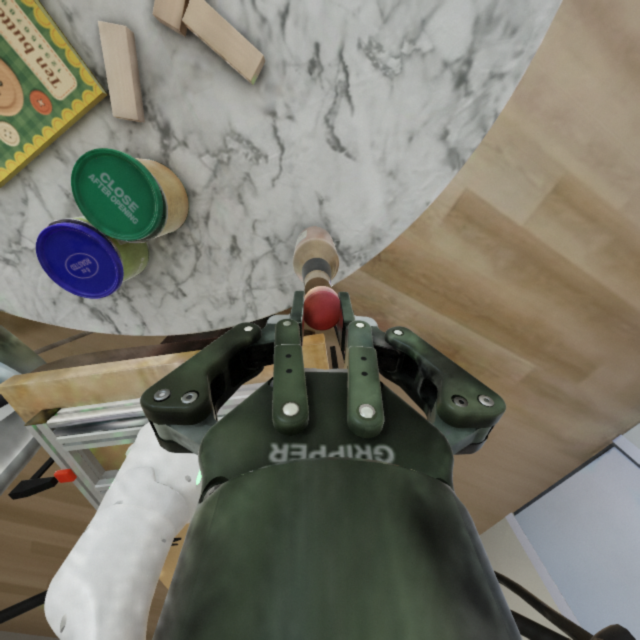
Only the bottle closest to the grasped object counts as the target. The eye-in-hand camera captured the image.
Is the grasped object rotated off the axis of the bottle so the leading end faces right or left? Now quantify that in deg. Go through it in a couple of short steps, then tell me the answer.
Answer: Leading end at (321, 304)
10 mm back along its center line: (322, 308)
If it were straight, that would be at (321, 310)
The difference has a component of 0.4 px right
At about 1.56 px/mm, that's 0.4 / 1.56 = 0.3 mm
Its back end leans asin(0.3 / 10) = 2° that way, so its leading end points left
Answer: Left, 2°

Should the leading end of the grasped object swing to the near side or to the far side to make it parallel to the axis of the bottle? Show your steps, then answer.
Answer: Leading end at (321, 304)
10 mm back along its center line: (322, 308)
If it were straight, that would be at (321, 310)
The difference has a component of 2.3 px to the near side
At about 1.43 px/mm, that's 2.3 / 1.43 = 1.6 mm
Its back end leans asin(1.6 / 10) = 9° that way, so its leading end points to the far side
Answer: Near side

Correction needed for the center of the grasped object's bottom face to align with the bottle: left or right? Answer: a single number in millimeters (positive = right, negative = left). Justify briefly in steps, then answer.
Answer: Leading end at (321, 304), bottle at (317, 290)
Gap along the axis ≈ 34.4 mm
Pushed straight on, it lands at (319, 287)
Its miss has a component of 2.1 px right
Scale that way ≈ 1.27 px/mm
Offset = 2.1 / 1.27 = 1.7 mm
Answer: -1.7

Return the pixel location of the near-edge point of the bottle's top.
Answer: (316, 277)

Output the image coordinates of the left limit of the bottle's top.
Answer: (304, 291)

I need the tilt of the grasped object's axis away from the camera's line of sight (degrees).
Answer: 14°

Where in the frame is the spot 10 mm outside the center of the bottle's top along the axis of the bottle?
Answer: (318, 294)

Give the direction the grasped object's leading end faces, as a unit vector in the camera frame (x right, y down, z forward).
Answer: [-0.04, -0.30, 0.95]
